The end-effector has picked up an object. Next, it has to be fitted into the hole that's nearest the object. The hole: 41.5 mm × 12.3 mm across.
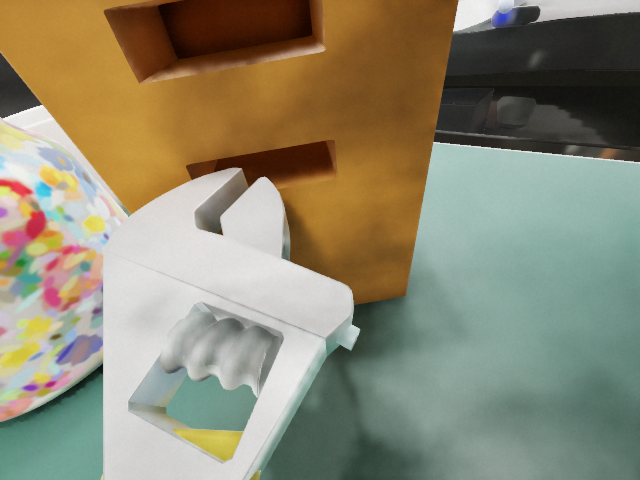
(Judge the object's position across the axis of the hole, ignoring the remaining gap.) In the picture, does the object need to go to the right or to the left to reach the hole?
It needs to go to the right.

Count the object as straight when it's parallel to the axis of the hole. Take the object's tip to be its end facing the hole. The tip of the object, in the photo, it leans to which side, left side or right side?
right

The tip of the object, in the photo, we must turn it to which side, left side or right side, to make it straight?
left

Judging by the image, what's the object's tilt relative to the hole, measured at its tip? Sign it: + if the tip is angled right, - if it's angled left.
5°

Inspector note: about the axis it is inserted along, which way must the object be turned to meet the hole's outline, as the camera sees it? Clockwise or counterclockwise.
counterclockwise

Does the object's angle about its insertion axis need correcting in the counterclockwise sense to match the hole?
Yes.

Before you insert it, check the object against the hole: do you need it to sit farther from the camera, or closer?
Closer

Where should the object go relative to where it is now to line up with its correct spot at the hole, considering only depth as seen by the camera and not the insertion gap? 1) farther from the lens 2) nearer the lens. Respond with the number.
2

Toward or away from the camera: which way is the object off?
Away from the camera

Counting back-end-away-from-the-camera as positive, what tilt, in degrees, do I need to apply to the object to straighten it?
-12 degrees
